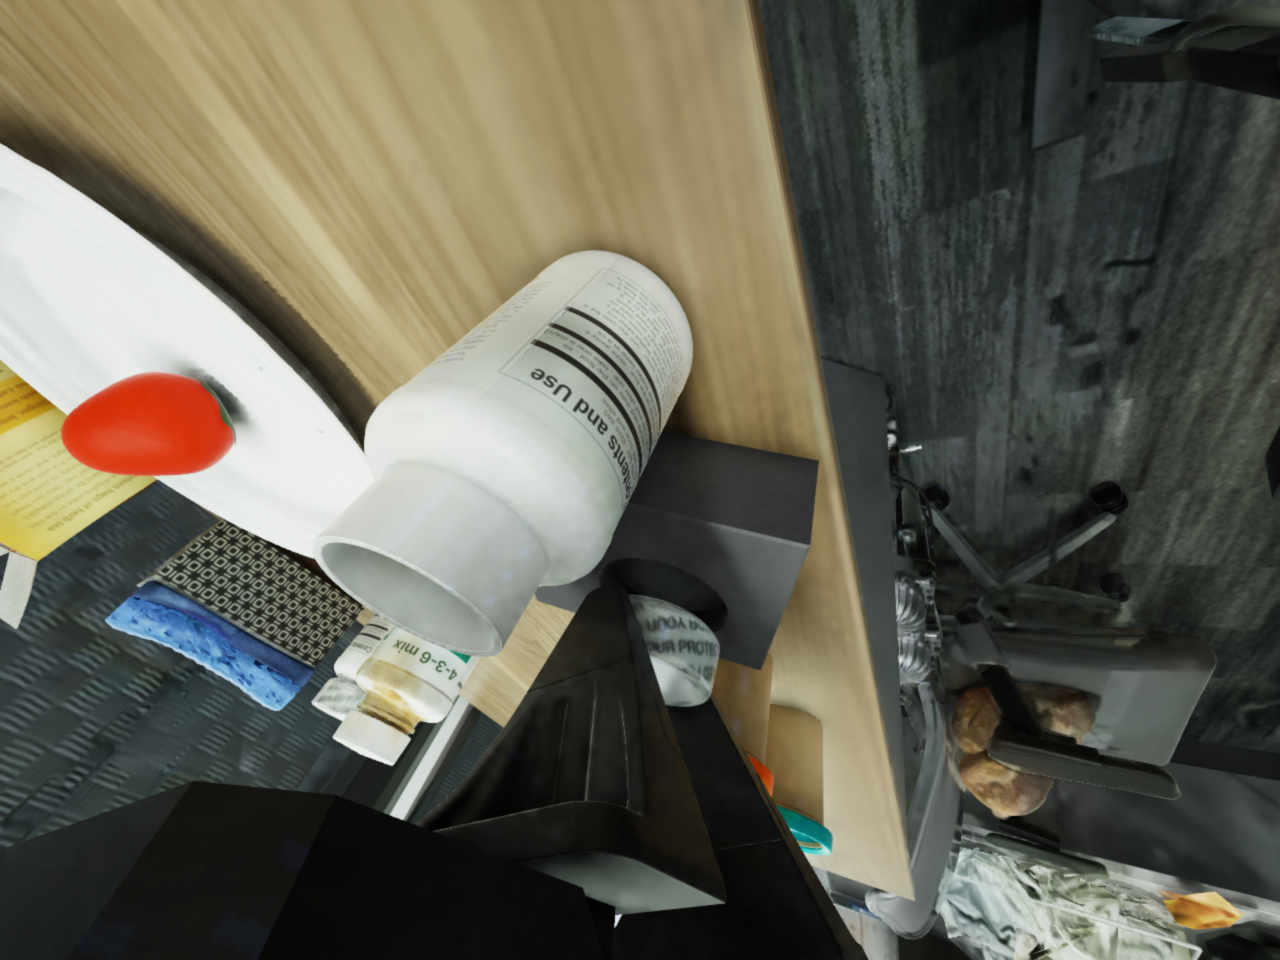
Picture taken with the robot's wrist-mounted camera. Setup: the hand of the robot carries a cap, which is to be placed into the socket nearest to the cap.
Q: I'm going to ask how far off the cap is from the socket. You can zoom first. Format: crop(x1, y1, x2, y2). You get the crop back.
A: crop(510, 510, 800, 800)
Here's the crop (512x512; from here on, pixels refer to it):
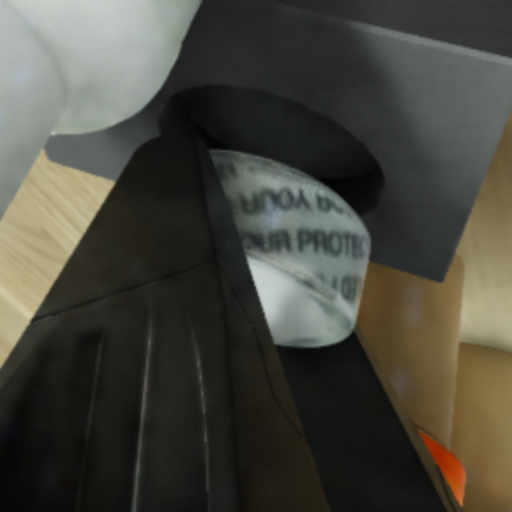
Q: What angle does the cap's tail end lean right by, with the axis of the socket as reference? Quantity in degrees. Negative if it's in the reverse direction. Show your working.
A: Leading end at [258, 205]
10 mm back along its center line: [242, 260]
If it were straight, that would be at [240, 260]
The difference has a component of 2.3 px right
At about 6.14 px/mm, that's 2.3 / 6.14 = 0.4 mm
Its tail end leans asin(0.4 / 10) = 2° that way, so its leading end points left
So: 2
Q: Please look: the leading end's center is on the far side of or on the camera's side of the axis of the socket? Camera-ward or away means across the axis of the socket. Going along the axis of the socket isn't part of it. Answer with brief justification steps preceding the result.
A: Leading end at [258, 205], socket at [267, 158]
Gap along the axis ≈ 10.3 mm
Pushed straight in, it lands at [275, 154]
Its miss has a component of 6.7 px towards the camera
Scale that way ≈ 2.63 px/mm
Offset = 6.7 / 2.63 = 2.5 mm
So: Camera's side
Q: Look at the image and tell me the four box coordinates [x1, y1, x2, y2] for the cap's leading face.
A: [155, 143, 368, 259]
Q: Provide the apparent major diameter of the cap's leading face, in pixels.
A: 224
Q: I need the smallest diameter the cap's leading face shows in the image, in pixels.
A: 96
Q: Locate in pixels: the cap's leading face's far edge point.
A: [244, 246]
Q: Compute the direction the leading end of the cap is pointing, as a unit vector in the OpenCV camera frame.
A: [0.29, -0.70, 0.65]
